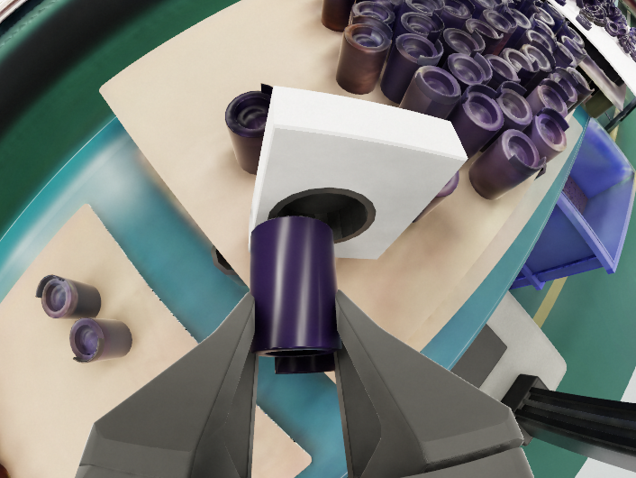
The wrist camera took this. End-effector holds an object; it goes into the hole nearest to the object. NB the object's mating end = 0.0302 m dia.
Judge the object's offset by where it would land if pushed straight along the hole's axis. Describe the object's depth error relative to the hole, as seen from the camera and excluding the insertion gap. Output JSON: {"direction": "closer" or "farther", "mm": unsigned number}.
{"direction": "farther", "mm": 2}
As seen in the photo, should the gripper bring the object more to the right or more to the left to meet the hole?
It should bring it more to the right.
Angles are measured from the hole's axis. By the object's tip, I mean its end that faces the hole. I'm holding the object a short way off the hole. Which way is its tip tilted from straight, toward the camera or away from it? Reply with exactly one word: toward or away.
toward
